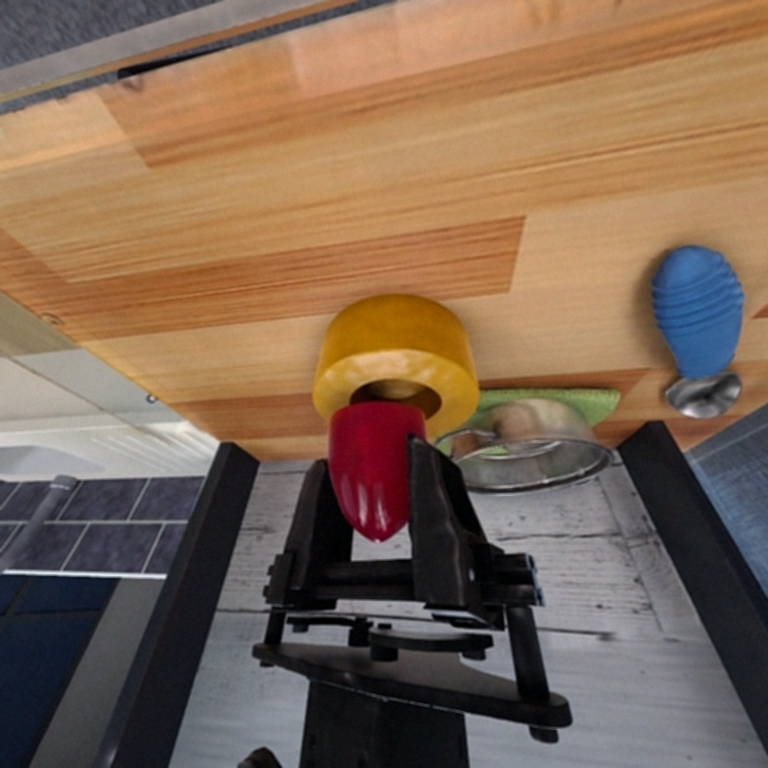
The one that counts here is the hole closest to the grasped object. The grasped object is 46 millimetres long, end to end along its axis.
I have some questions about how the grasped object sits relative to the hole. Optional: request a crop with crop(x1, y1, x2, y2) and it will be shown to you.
crop(250, 330, 510, 590)
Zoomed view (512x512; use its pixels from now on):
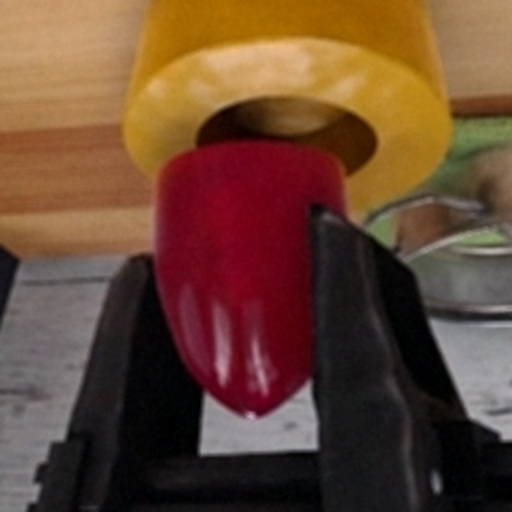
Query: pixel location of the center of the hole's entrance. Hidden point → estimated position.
[285, 151]
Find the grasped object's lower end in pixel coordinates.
[249, 181]
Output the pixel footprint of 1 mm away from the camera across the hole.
2.2
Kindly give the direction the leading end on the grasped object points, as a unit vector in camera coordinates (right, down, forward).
[-0.06, -0.87, 0.49]
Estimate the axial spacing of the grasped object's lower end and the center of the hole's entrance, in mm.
10
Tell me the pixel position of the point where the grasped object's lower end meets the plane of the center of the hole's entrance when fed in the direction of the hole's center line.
[251, 143]
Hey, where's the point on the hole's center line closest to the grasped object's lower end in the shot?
[285, 189]
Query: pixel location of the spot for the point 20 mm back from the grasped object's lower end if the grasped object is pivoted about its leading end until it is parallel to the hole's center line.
[245, 269]
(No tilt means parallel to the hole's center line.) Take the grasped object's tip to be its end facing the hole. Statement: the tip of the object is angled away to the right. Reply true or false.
false
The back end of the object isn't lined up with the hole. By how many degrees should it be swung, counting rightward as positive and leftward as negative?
-5°
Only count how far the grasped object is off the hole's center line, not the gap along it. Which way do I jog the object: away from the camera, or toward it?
away
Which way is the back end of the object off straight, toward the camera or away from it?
Away from the camera, by 7°.
